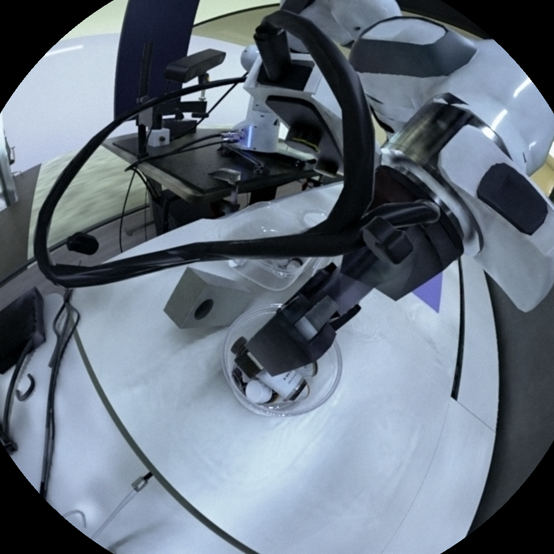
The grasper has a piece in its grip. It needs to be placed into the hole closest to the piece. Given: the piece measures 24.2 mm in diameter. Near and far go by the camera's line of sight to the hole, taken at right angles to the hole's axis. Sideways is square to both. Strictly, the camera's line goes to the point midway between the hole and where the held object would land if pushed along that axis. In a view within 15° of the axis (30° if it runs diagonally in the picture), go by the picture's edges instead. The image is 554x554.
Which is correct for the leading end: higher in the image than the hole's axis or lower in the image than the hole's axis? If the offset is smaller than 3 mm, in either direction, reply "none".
Lower
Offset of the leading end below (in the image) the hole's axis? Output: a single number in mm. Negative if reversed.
4
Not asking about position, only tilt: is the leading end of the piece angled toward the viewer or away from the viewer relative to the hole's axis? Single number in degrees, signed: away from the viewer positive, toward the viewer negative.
0
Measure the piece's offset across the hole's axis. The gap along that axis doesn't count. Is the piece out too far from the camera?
Yes
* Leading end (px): x=237, y=344
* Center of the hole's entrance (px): x=204, y=309
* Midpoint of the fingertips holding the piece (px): x=252, y=360
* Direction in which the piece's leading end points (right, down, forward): [-0.79, -0.53, 0.30]
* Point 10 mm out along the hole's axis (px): x=211, y=316
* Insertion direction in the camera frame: [-0.79, -0.54, 0.30]
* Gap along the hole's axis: 45 mm
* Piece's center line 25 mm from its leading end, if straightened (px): x=258, y=361
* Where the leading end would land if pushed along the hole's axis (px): x=203, y=314
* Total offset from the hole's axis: 7 mm
